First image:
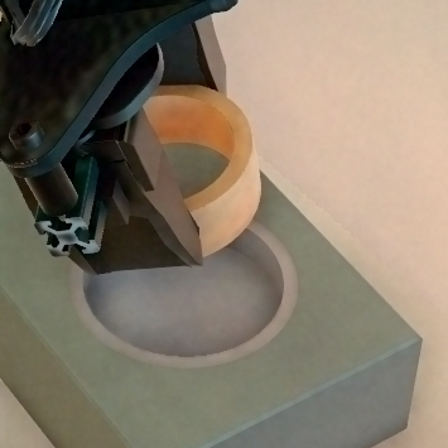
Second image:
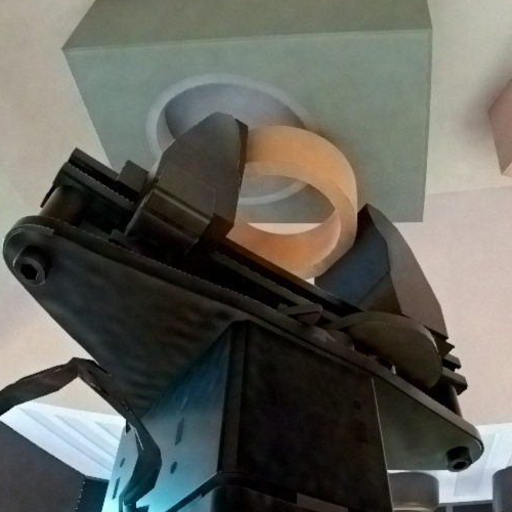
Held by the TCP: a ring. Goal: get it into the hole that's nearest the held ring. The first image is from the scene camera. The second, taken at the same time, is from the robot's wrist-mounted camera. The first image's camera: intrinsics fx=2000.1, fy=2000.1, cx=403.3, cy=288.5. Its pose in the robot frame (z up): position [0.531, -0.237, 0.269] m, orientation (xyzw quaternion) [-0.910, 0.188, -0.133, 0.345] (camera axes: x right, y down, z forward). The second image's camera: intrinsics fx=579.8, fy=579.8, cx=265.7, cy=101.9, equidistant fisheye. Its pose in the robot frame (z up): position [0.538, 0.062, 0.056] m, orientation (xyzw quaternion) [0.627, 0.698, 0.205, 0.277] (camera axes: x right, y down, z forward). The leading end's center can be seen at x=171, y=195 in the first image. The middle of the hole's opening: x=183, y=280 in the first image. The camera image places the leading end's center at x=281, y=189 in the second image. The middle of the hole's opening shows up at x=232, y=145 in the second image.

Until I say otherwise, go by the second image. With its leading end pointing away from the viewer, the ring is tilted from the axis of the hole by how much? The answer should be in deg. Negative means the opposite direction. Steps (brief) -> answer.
If it were straight, the ring would be seen about 49° from end-on
It's seen about 38° from end-on
Its back end leans 49 - 38 = 11° toward the viewer, so its leading end points away from the viewer
Final answer: 11

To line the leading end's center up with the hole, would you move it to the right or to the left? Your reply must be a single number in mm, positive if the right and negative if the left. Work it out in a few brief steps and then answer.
Leading end at x=281, y=189, hole at x=232, y=145
Gap along the axis ≈ 11.6 mm
Pushed straight in, it lands at x=285, y=159
Its miss has a component of 55.1 px to the right
Scale that way ≈ 3.53 px/mm
Offset = 55.1 / 3.53 = 15.6 mm
Final answer: -15.6

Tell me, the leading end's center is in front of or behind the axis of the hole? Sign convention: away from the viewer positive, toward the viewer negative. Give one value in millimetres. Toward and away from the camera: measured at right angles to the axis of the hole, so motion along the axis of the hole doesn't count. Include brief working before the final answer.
The second image: leading end at x=281, y=189, hole at x=232, y=145
The first image: leading end at x=171, y=195, hole at x=183, y=280
Let g be the gap along the axis, d the offset away from the second image's camera, and s the offset to the right in the second image
s ≈ 15.6 mm
In the second image it looks 8.4 mm out along the axis: 0.71 g + 0.7 d - 0.05 s = 8.4
In the first image it looks -3.7 mm across the axis (right is positive): 0.95 d - 0.32 s = -3.7
Solving: g = 11.6 mm, d = 1.4 mm
Final answer: 1.4
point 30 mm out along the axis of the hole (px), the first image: x=188, y=184
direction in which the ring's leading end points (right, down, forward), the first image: [0.06, 0.62, 0.78]
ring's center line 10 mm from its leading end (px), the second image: x=277, y=213
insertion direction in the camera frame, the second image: [0.13, -0.63, 0.76]
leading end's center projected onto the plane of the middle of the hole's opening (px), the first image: x=169, y=231
